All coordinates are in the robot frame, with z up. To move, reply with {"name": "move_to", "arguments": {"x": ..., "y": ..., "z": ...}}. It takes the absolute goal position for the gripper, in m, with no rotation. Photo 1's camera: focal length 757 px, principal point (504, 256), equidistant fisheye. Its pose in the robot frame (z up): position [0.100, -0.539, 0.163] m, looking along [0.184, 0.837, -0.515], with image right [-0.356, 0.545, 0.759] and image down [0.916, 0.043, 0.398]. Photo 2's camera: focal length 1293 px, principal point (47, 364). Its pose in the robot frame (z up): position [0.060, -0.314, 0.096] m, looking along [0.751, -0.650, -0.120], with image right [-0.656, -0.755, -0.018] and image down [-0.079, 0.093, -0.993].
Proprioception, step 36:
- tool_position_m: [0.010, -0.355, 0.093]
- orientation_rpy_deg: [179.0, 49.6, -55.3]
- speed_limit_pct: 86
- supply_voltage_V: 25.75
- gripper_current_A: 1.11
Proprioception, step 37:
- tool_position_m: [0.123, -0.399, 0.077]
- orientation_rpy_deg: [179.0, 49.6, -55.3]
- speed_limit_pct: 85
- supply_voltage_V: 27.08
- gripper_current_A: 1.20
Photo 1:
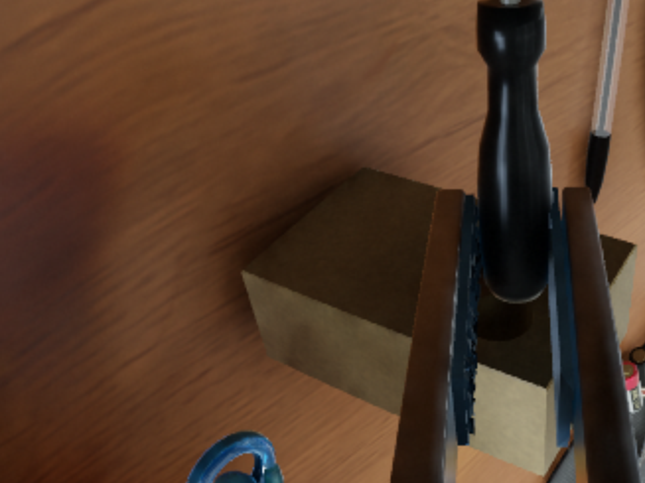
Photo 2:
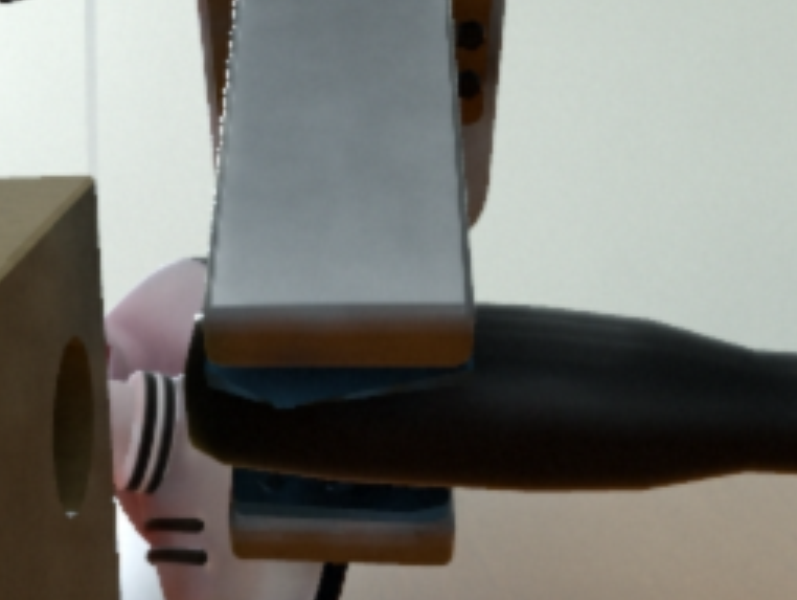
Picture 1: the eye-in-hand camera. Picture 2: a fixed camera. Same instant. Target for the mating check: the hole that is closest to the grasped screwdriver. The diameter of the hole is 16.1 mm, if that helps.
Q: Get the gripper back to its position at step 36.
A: {"name": "move_to", "arguments": {"x": 0.010, "y": -0.355, "z": 0.093}}
